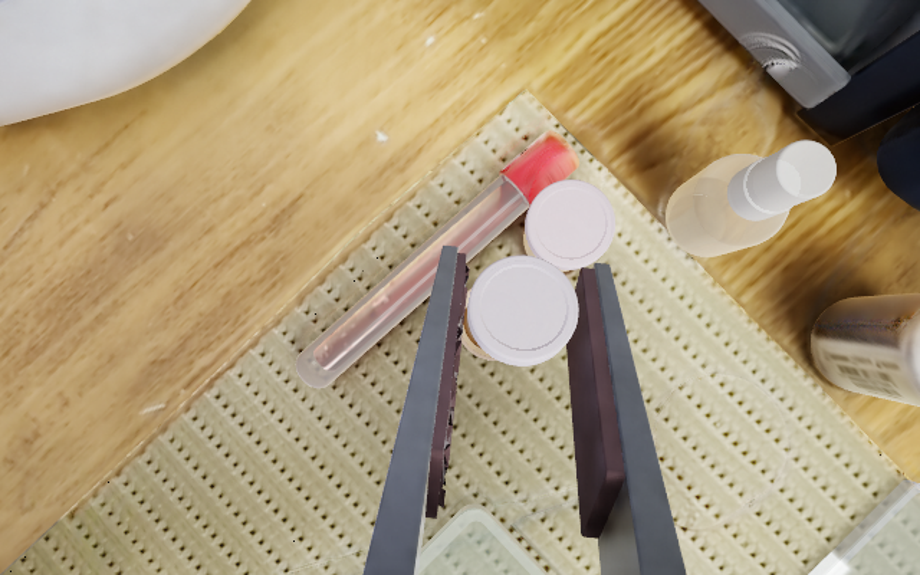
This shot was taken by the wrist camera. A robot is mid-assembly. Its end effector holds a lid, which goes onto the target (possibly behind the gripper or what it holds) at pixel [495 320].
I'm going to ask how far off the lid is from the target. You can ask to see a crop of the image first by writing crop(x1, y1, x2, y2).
crop(430, 170, 640, 380)
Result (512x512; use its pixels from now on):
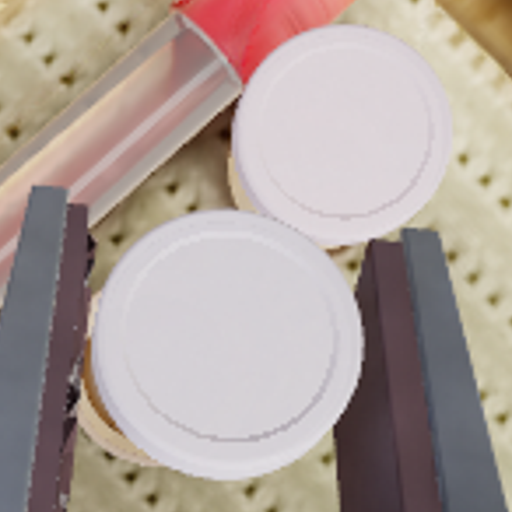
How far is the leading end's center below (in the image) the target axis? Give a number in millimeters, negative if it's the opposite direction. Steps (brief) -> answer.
Leading end at (221, 349), target at (160, 367)
Gap along the axis ≈ 27.7 mm
Pushed straight on, it lands at (206, 354)
Its miss has a component of 13.3 px up in the image
Scale that way ≈ 9.24 px/mm
Offset = 13.3 / 9.24 = 1.4 mm
So: -1.4
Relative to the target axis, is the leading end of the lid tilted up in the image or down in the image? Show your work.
Leading end at (221, 349)
10 mm back along its center line: (236, 321)
If it were straight, that would be at (228, 347)
The difference has a component of 26.7 px up in the image
At about 11.97 px/mm, that's 26.7 / 11.97 = 2.2 mm
Its tail end leans asin(2.2 / 10) = 13° that way, so its leading end points down in the image
So: Down
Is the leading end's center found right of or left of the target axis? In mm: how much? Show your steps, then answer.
Leading end at (221, 349), target at (160, 367)
Gap along the axis ≈ 27.7 mm
Pushed straight on, it lands at (206, 354)
Its miss has a component of 45.9 px right
Scale that way ≈ 9.25 px/mm
Offset = 45.9 / 9.25 = 5.0 mm
So: Right, 5.0 mm
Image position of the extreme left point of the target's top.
(61, 367)
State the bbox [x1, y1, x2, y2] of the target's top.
[62, 269, 258, 466]
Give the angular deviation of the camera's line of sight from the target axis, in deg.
1°
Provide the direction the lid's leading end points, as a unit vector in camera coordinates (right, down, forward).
[-0.03, 0.28, 0.96]
